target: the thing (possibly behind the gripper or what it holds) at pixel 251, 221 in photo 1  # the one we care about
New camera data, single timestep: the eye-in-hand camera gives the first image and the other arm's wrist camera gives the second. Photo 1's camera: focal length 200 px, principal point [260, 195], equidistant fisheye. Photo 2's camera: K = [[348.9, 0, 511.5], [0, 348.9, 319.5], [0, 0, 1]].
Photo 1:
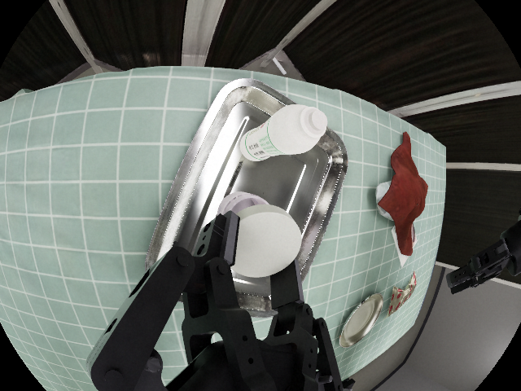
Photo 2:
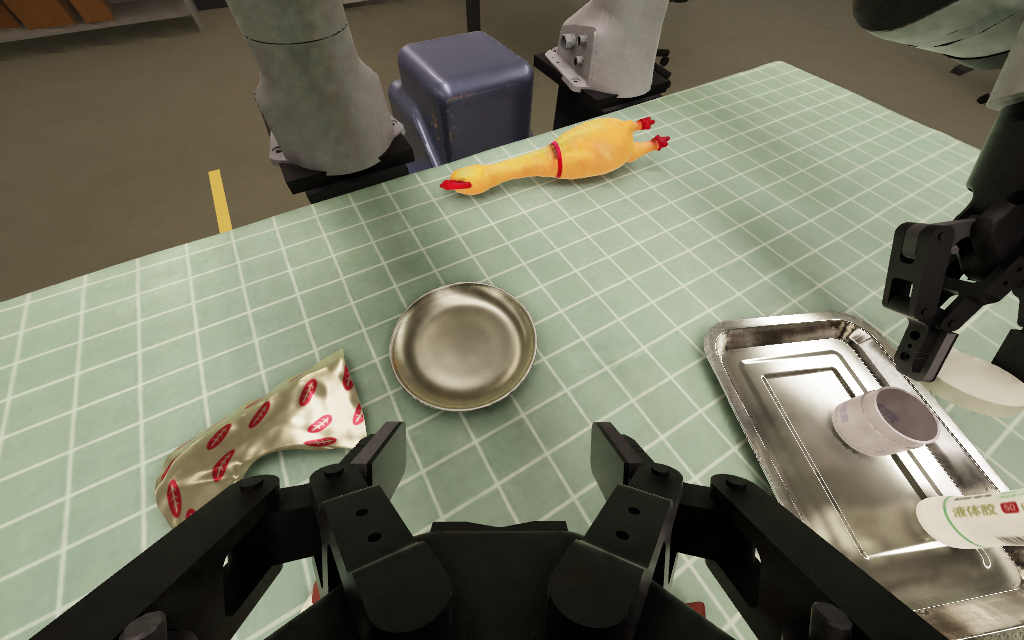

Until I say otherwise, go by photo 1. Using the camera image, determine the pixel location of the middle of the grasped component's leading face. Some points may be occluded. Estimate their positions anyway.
[260, 238]
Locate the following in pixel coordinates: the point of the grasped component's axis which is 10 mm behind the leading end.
[263, 247]
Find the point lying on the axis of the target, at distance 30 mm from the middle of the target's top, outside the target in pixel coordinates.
[264, 229]
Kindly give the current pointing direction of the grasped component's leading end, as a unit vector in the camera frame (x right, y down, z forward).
[-0.21, -0.37, 0.90]
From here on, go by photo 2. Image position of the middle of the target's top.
[906, 413]
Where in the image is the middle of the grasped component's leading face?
[960, 386]
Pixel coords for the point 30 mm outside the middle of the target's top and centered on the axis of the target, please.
[948, 399]
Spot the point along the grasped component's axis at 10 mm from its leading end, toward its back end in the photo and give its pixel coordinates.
[972, 376]
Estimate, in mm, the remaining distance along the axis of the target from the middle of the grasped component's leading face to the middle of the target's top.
39 mm
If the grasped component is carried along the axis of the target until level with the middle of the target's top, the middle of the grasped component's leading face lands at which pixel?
[905, 405]
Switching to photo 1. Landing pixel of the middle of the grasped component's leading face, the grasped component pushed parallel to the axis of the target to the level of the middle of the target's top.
[243, 226]
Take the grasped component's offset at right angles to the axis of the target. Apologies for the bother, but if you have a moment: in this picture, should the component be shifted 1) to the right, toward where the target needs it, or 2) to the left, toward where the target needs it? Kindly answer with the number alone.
1
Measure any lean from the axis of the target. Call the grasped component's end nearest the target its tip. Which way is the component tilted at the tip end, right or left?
Right
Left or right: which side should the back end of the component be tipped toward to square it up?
Right
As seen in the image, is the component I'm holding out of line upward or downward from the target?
downward
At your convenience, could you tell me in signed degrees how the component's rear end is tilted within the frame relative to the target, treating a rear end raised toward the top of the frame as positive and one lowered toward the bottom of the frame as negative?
-17°
